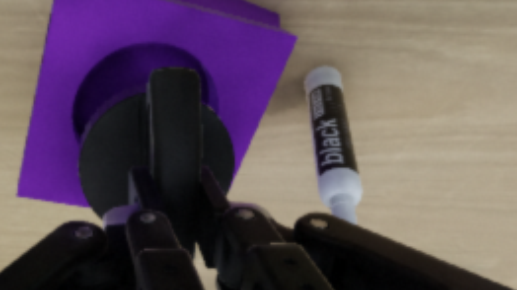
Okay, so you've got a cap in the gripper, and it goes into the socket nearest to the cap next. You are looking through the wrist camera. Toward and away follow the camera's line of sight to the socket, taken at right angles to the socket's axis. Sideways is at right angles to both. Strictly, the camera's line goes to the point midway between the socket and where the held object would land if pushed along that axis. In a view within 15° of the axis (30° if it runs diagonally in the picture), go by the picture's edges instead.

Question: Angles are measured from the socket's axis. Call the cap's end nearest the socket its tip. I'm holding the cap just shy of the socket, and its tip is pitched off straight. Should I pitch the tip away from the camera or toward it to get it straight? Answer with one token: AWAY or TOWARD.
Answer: TOWARD

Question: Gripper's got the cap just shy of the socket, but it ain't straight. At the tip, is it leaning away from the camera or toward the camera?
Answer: Away

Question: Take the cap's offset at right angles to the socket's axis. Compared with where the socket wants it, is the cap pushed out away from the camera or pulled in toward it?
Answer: Pushed out
